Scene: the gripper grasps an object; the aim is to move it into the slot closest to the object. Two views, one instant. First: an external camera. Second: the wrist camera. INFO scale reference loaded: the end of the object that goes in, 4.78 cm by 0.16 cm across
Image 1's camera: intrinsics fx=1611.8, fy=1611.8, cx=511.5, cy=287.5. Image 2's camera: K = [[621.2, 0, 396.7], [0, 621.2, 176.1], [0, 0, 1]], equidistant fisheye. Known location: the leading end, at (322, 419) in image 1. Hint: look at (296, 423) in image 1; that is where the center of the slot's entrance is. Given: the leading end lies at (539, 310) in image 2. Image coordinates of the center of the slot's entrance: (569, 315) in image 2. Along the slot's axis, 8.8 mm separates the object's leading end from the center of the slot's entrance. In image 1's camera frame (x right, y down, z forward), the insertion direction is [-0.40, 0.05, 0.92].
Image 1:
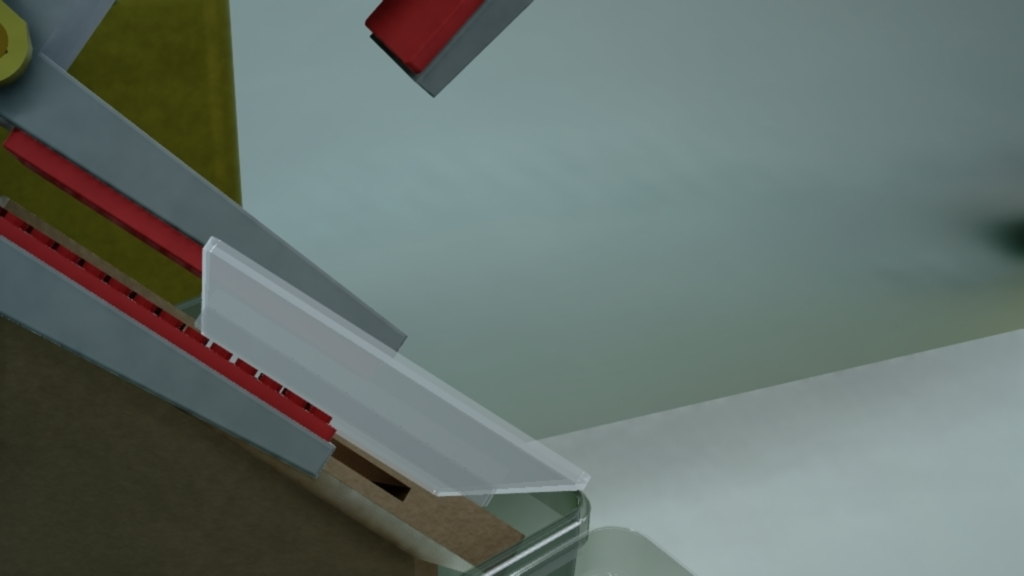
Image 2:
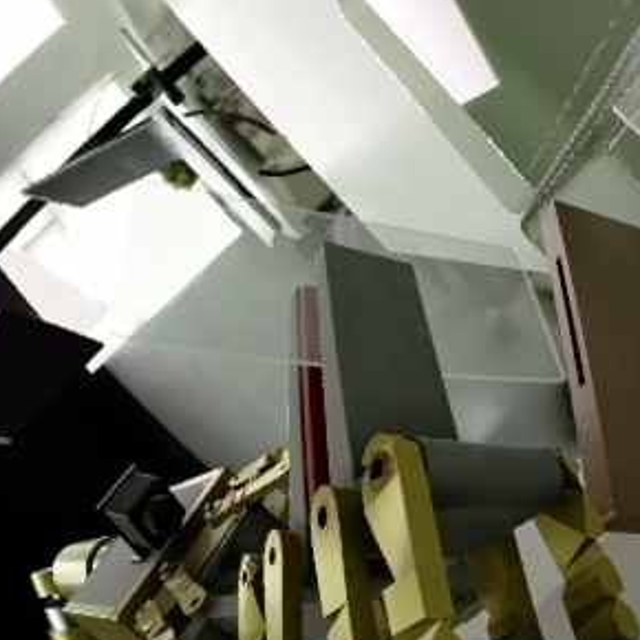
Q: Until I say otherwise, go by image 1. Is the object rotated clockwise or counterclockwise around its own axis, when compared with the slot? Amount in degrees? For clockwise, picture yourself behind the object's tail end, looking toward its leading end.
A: Clockwise, 1°
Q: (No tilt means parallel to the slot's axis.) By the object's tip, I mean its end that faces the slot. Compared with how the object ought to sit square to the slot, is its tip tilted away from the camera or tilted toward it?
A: Away from the camera
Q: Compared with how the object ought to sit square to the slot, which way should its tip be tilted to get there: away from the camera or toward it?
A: Toward it
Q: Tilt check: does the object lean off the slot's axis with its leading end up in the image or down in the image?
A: Down
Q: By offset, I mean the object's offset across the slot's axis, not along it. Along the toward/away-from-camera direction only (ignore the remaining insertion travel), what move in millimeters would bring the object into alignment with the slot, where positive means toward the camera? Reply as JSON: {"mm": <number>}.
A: {"mm": 2}
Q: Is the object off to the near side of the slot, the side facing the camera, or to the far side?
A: far
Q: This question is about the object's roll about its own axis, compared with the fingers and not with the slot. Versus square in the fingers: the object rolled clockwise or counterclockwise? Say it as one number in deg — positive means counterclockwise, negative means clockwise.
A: 0
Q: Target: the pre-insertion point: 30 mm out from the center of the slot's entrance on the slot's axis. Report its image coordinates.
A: (348, 428)
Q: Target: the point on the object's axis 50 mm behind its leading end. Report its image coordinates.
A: (348, 400)
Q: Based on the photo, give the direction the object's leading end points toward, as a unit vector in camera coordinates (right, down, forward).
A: [-0.19, 0.13, 0.97]
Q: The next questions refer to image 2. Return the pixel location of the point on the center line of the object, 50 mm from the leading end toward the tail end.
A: (374, 289)
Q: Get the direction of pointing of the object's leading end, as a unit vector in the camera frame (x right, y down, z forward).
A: [0.91, 0.20, 0.36]
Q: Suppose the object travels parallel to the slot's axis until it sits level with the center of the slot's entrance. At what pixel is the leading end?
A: (565, 317)
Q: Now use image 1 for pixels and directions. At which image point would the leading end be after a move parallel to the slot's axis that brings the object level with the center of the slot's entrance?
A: (307, 418)
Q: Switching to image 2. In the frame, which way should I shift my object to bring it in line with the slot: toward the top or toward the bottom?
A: top
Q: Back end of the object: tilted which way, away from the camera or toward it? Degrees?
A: Toward the camera, 12°
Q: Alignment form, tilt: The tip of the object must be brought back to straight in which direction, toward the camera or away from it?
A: The tip must be brought back 12° toward the camera.
